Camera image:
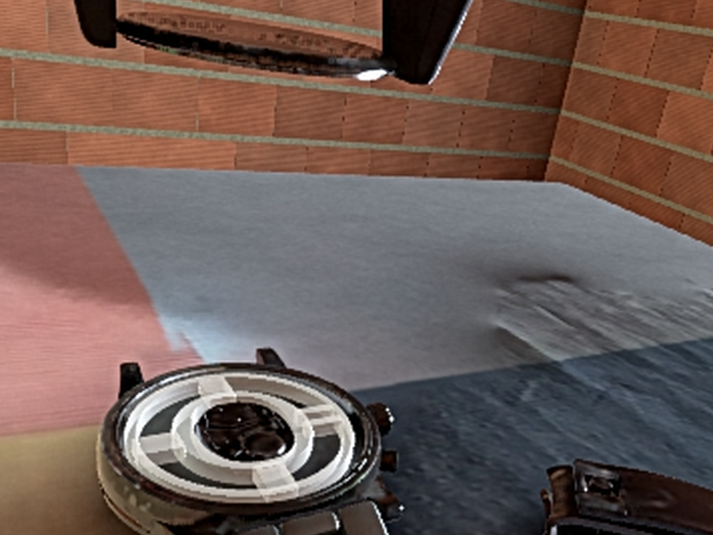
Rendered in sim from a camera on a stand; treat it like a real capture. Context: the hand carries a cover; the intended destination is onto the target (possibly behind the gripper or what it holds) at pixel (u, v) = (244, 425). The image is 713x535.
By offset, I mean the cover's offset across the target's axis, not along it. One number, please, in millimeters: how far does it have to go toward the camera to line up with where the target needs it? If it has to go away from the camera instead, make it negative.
+10.2 mm
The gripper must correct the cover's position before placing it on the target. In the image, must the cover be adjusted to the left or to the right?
To the right
